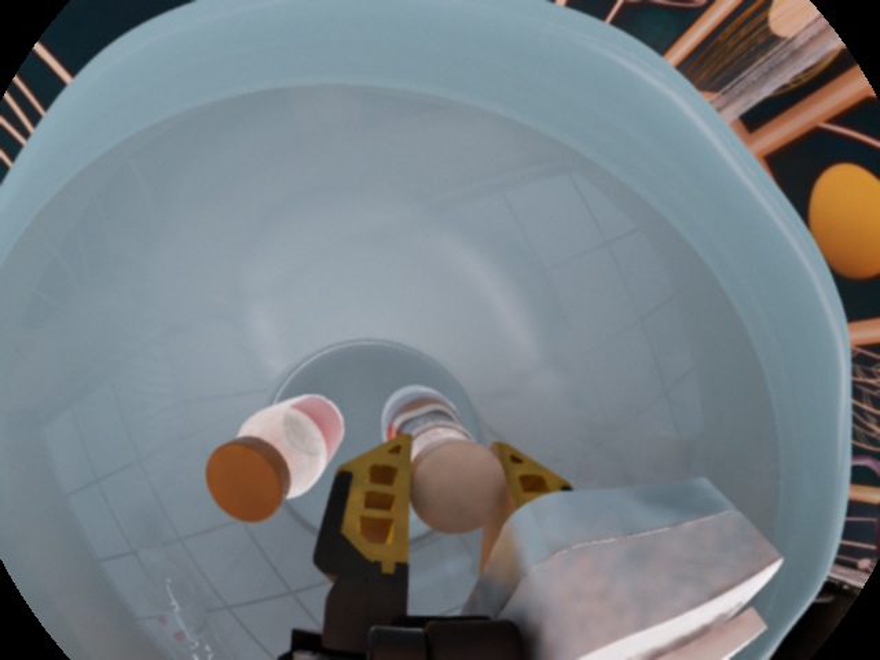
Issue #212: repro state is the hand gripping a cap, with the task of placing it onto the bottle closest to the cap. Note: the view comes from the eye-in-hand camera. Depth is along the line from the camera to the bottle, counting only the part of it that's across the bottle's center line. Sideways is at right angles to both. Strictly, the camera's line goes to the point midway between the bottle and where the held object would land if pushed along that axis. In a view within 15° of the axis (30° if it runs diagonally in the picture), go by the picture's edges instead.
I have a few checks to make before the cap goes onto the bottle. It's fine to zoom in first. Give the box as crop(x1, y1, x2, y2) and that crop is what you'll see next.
crop(370, 400, 520, 550)
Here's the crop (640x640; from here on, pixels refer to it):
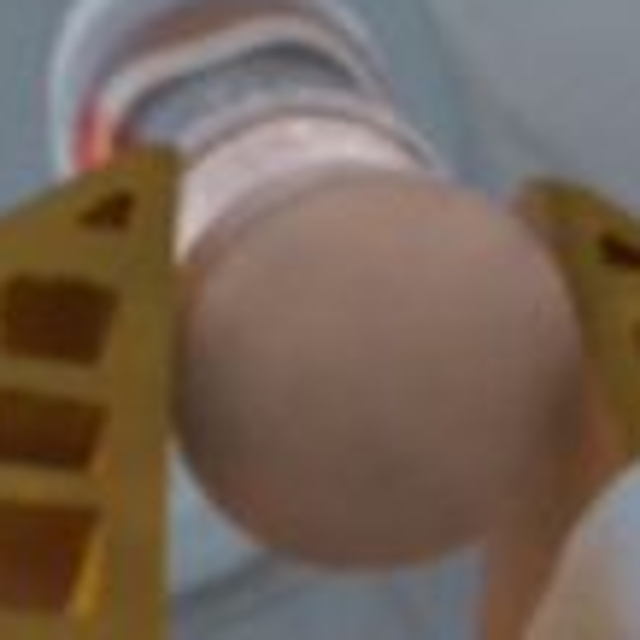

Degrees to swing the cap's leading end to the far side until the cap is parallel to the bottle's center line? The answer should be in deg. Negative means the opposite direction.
-7

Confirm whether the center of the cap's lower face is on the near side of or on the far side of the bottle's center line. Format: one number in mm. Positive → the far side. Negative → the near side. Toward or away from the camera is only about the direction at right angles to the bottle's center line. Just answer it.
0

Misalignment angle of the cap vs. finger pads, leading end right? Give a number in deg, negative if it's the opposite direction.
+1

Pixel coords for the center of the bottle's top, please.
(322, 297)

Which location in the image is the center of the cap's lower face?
(354, 350)

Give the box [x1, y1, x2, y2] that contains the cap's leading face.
[156, 159, 543, 532]

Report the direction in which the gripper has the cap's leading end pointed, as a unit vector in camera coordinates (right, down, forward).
[-0.15, 0.23, 0.96]

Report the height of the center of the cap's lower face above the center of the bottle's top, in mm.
18 mm

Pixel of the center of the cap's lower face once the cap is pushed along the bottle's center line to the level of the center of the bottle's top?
(322, 295)

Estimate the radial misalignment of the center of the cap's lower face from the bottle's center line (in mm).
0 mm
